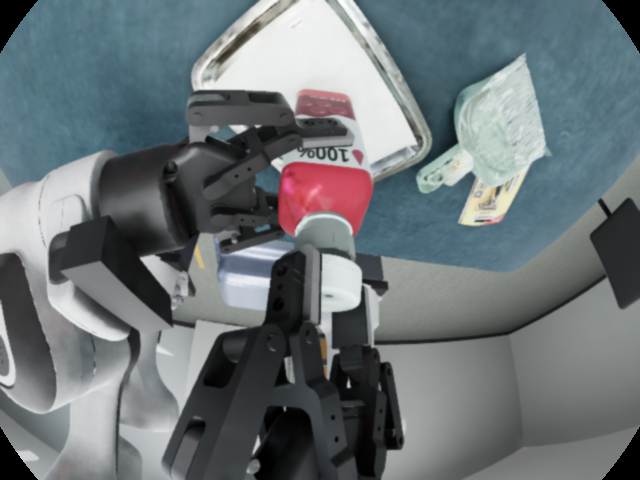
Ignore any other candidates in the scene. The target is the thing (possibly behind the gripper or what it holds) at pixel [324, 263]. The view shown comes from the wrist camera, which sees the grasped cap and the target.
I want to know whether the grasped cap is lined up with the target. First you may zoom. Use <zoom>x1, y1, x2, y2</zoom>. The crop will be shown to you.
<zoom>250, 200, 380, 330</zoom>
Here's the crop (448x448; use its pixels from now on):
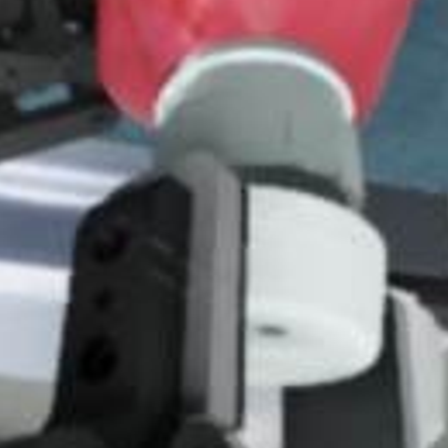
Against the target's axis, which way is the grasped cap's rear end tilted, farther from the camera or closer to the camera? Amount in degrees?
4° farther
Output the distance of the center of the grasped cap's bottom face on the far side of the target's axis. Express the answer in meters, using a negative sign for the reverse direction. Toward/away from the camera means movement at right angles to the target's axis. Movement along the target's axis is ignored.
-0.0003
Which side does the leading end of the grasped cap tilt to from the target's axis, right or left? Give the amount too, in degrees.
6° right
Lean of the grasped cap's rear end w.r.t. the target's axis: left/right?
Left
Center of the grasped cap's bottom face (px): [257, 245]
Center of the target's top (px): [256, 218]
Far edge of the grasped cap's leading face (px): [258, 292]
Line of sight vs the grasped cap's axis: 66°
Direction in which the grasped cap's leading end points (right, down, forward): [0.11, -0.85, 0.52]
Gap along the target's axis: 0.0052 m
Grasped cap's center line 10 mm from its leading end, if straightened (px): [257, 302]
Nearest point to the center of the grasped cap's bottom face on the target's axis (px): [256, 246]
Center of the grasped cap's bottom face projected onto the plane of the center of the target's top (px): [257, 217]
